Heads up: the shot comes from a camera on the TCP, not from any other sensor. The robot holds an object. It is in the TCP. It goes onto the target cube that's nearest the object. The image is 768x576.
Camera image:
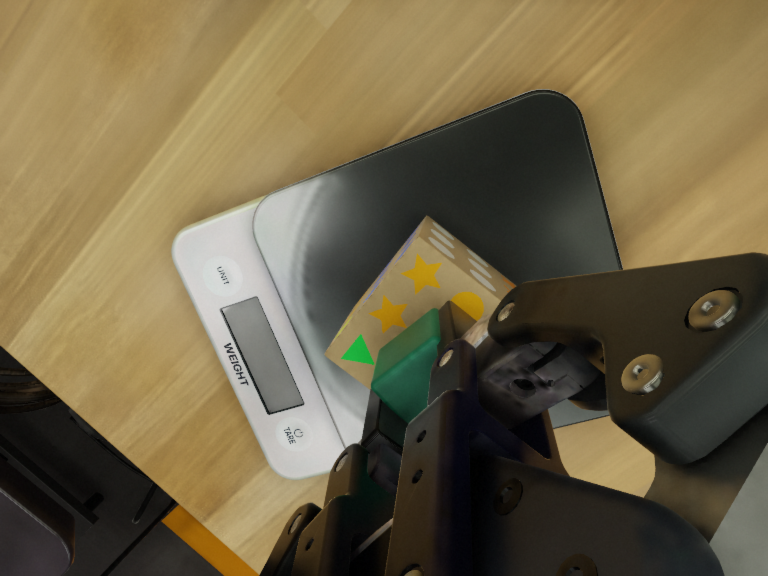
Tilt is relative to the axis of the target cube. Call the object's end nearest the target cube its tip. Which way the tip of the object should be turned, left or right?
It should be turned to the right.
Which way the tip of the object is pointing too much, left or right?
It points too much to the left.
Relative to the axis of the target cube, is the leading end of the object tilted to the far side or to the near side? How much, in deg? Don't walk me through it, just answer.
2 degrees to the near side
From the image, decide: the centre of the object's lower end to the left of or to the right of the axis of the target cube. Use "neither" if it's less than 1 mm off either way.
neither
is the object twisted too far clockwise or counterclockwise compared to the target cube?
clockwise
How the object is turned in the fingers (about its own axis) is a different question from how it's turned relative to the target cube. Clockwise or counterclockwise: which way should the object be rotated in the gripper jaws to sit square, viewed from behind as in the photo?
Counterclockwise
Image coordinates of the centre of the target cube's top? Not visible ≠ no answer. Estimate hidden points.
(431, 347)
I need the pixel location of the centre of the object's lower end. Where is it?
(430, 354)
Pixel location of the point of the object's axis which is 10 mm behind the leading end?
(430, 368)
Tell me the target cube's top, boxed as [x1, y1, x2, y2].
[322, 235, 549, 446]
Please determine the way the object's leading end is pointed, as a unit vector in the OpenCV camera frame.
[0.09, -0.31, 0.95]
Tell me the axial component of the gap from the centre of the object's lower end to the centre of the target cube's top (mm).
7
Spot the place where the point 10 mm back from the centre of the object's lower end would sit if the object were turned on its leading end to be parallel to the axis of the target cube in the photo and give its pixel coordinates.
(429, 367)
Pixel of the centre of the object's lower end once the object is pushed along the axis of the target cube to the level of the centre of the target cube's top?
(431, 346)
